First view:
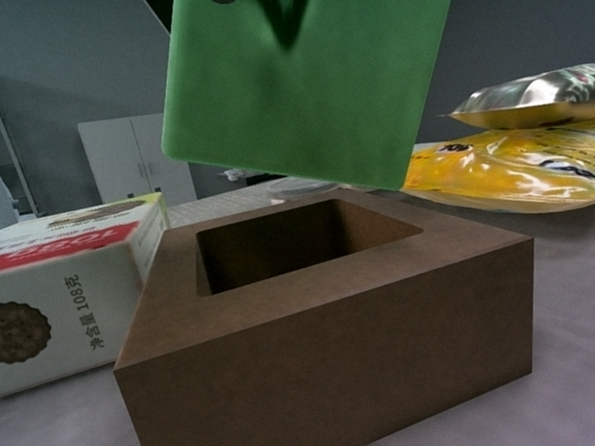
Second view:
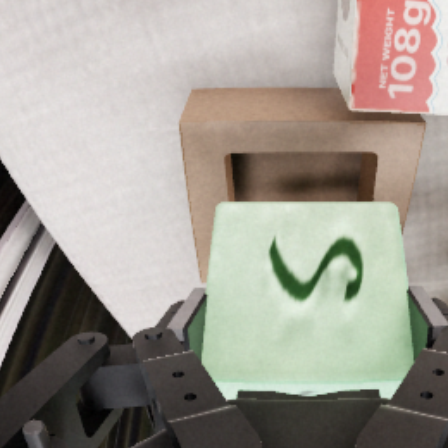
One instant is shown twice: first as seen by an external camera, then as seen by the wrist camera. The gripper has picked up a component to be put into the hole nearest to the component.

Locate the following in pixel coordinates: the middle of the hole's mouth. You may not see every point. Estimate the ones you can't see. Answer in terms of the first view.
(289,231)

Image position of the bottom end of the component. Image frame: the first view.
(268,163)

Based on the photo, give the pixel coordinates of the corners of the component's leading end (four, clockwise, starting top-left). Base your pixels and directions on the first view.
(167,141), (316,165), (408,194), (161,159)

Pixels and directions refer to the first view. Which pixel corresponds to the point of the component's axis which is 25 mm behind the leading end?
(279,90)

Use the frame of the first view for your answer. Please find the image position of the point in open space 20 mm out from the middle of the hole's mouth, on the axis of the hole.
(280,180)

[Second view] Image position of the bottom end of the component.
(307,243)

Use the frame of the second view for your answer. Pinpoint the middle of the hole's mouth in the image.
(301,213)

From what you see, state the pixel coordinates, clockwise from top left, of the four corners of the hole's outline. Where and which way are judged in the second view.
(224,153), (382,152), (363,261), (232,264)

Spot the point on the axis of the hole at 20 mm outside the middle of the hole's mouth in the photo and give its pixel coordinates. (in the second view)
(305,239)

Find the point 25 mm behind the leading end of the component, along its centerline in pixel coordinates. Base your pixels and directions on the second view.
(308,294)

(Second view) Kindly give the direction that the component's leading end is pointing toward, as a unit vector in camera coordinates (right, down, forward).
[0.01, -0.83, 0.56]

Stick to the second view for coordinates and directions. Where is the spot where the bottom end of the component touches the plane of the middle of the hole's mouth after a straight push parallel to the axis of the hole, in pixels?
(302,208)

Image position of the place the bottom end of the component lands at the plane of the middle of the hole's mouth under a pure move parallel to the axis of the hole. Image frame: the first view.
(281,233)

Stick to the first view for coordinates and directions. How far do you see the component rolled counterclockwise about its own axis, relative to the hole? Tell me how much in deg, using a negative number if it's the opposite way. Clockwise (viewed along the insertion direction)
3

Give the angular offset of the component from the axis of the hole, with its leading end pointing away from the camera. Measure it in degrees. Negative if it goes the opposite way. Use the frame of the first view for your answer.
-1

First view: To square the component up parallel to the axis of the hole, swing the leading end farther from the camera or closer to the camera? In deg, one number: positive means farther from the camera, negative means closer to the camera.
1

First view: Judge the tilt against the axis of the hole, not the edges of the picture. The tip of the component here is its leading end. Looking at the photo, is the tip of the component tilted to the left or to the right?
To the left.

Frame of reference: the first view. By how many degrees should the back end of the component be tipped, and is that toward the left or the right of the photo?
20°, toward the left.

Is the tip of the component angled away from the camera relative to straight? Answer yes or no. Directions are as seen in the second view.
no
